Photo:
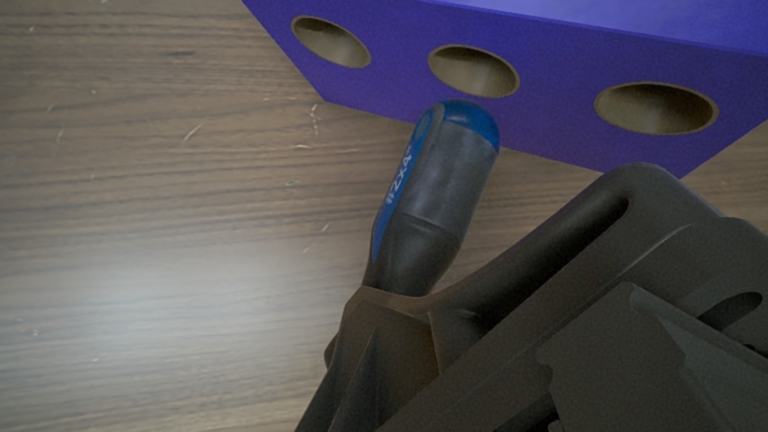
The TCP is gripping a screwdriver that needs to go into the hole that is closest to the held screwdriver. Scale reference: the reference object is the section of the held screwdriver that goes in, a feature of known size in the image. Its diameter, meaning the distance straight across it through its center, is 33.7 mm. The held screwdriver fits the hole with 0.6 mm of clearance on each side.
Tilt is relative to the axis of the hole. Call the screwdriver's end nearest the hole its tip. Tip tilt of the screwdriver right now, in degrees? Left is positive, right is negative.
-2°
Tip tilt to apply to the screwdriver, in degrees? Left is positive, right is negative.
+2°
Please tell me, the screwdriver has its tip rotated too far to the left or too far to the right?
Too far to the right.
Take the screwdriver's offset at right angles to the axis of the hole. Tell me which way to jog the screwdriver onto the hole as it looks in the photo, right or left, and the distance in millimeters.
Left, 4 millimeters
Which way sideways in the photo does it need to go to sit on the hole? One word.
left
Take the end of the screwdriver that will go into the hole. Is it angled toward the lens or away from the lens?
Away from the lens
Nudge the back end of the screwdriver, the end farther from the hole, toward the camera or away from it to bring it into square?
Away from it
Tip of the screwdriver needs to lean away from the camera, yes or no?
No
